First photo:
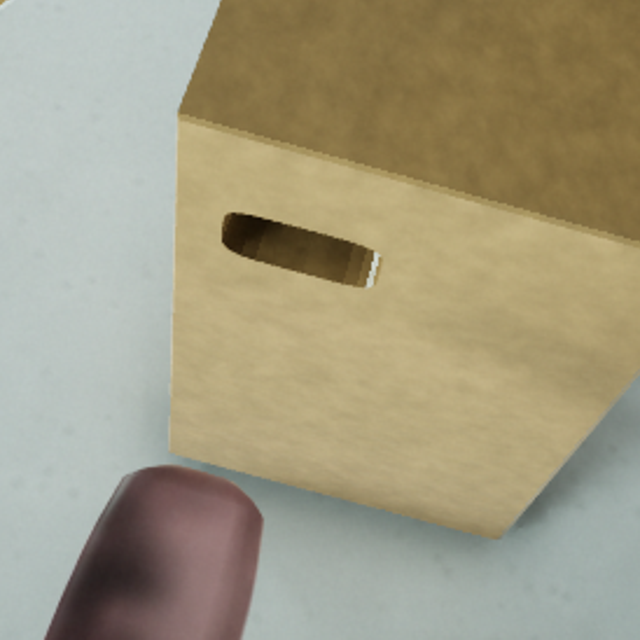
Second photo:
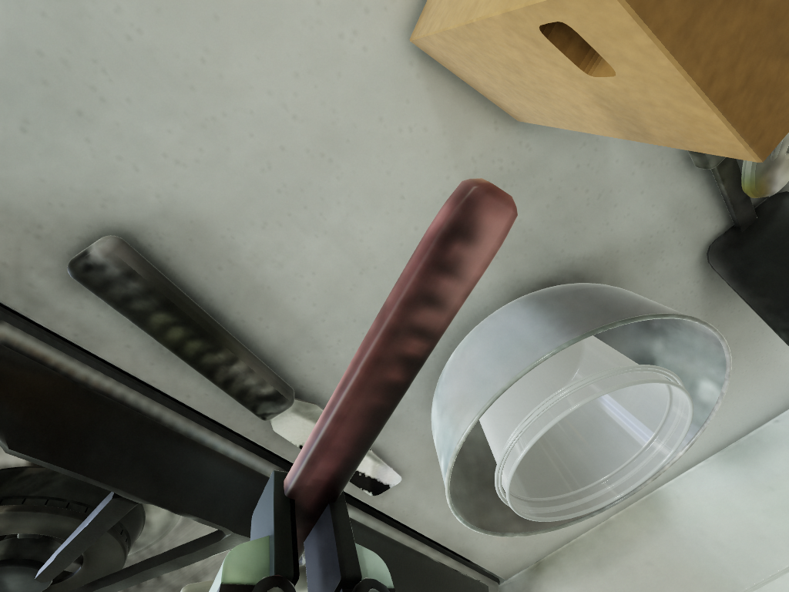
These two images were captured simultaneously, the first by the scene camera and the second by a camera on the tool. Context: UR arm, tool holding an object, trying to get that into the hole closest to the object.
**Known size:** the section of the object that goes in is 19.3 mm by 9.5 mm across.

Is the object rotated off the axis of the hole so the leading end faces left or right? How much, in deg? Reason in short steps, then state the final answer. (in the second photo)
Leading end at (496, 186)
50 mm back along its center line: (400, 343)
If it were straight, that would be at (400, 342)
The difference has a component of 0.2 px right
At about 3.41 px/mm, that's 0.2 / 3.41 = 0.1 mm
Its rear end leans asin(0.1 / 50) = 0° that way
Answer: 0°
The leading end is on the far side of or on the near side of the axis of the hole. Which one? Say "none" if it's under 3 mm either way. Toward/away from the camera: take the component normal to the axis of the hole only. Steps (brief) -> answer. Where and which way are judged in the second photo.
The second photo: leading end at (496, 186), hole at (577, 51)
The first photo: leading end at (199, 479), hole at (301, 251)
Let g be the gap along the axis, d the offset away from the second photo's camera, and s the offset to the right in the second photo
s ≈ 0.1 mm
In the second photo it looks 30.0 mm out along the axis: 0.94 g + 0.34 d = 30.0
In the first photo it looks -3.5 mm across the axis (right is positive): 0.58 d + 0.81 s = -3.5
Solving: g = 34.1 mm, d = -6.2 mm
Answer: near side
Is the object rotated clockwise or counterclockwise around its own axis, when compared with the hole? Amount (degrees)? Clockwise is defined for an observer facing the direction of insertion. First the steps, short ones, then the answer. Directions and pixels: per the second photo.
Across its leading end, its midline runs from (477, 174) to (514, 197)
Matched to the hole, that would run from (477, 175) to (513, 197)
So it's rolled about 1° counterclockwise
Answer: 1° counterclockwise
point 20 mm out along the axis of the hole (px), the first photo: (259, 391)
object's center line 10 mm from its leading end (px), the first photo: (170, 567)
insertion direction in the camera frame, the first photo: [0.21, -0.83, 0.51]
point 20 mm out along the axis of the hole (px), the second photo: (526, 135)
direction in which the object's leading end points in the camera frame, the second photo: [0.47, -0.82, -0.33]
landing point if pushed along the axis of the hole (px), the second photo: (585, 40)
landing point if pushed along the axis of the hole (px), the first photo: (279, 222)
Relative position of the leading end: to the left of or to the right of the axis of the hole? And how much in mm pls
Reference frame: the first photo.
3.6 mm left
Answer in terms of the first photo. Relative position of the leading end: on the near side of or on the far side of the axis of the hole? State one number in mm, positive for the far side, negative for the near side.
-5.1
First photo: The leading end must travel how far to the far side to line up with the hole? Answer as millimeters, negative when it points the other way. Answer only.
+5.1
